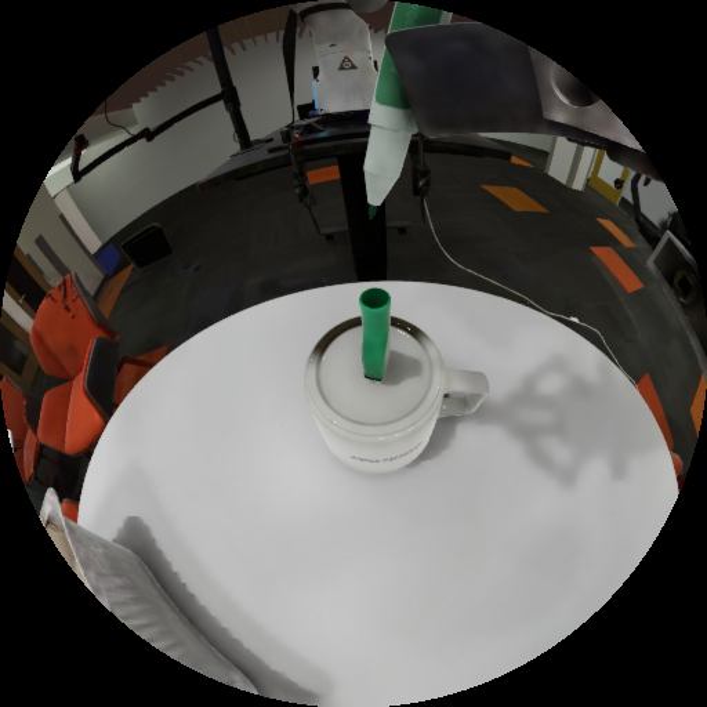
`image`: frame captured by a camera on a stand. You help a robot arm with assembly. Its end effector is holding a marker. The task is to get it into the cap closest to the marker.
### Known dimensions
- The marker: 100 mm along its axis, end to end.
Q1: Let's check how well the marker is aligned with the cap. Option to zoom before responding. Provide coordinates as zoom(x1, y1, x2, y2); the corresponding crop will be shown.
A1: zoom(290, 120, 520, 350)
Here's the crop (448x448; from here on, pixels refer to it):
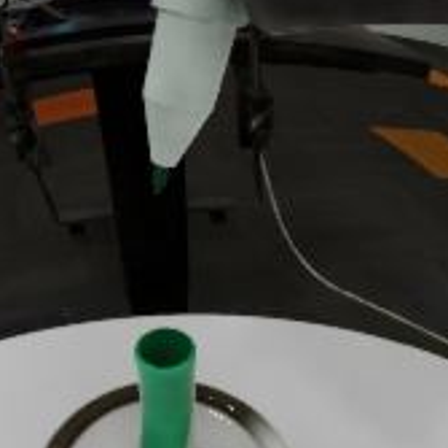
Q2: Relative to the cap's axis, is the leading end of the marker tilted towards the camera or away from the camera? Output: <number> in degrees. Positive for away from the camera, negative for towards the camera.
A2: 0
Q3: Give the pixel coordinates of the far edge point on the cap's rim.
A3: (163, 328)
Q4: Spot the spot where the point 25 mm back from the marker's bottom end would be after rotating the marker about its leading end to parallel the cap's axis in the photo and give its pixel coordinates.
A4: (139, 9)
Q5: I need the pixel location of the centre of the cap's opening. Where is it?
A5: (164, 347)
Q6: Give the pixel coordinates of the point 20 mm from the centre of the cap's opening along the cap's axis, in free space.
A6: (159, 253)
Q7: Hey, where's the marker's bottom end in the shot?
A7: (156, 195)
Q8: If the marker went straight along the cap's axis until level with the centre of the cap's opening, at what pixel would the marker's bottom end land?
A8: (165, 348)
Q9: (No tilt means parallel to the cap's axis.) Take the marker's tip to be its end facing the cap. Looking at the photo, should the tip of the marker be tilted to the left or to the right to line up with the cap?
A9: To the right.
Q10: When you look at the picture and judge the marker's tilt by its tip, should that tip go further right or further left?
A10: The tip should go further right.
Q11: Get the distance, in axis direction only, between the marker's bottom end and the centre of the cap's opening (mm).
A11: 29.7 mm
